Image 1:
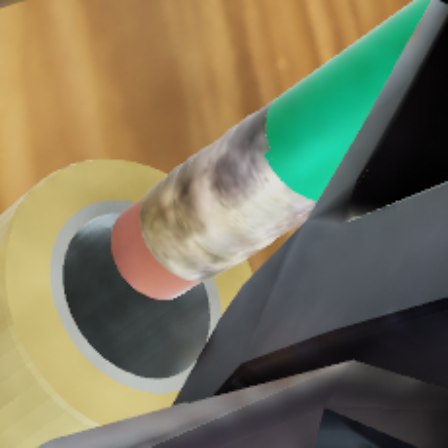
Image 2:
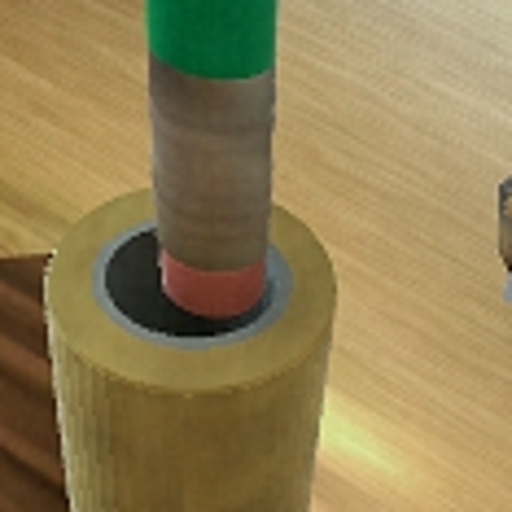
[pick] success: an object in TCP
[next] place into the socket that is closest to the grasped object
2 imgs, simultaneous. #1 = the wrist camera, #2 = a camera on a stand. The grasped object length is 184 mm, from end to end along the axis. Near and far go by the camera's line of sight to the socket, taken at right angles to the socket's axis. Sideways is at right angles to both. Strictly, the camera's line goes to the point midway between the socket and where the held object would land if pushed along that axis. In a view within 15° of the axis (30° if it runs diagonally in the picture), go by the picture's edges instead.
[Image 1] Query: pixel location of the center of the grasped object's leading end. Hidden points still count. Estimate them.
[147, 256]
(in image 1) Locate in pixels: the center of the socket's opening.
[137, 295]
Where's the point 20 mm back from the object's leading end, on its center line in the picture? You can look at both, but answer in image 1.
[269, 171]
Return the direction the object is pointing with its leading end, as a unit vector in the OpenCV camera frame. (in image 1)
[-0.55, 0.48, 0.68]
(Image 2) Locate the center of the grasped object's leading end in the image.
[213, 290]
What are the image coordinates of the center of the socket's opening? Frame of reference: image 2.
[191, 277]
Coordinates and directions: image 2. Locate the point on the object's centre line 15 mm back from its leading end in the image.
[214, 155]
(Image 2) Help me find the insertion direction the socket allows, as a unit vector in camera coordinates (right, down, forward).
[-0.14, 0.70, 0.70]
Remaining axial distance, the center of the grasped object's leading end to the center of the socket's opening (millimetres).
1.1 mm
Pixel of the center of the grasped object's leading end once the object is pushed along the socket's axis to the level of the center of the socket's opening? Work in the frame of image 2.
[212, 299]
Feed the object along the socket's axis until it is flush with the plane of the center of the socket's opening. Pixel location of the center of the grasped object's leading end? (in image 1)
[141, 261]
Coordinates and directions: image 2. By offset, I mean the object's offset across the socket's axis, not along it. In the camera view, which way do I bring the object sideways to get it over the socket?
To the left
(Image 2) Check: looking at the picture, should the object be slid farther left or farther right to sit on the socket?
Farther left
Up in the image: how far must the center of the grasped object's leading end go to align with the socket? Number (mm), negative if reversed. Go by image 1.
-2.2
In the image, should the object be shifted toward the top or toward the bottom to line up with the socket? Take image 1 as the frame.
Toward the bottom
